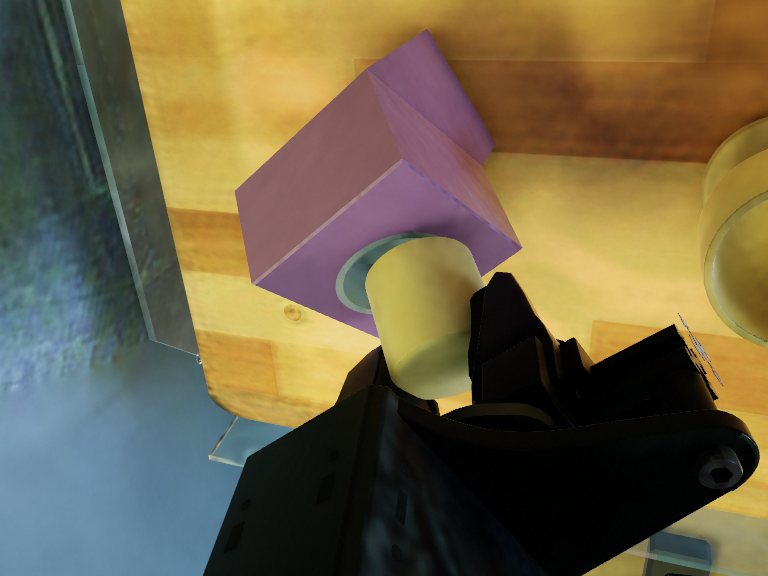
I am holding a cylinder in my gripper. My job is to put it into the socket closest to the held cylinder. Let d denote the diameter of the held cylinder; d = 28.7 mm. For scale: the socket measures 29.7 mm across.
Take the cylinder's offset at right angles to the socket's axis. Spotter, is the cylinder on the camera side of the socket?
Yes

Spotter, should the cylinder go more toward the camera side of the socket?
No

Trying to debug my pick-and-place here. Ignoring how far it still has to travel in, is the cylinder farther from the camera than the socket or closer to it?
Closer

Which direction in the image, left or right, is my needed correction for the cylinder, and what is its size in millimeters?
Left, 5.5 mm

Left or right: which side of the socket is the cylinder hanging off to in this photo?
right
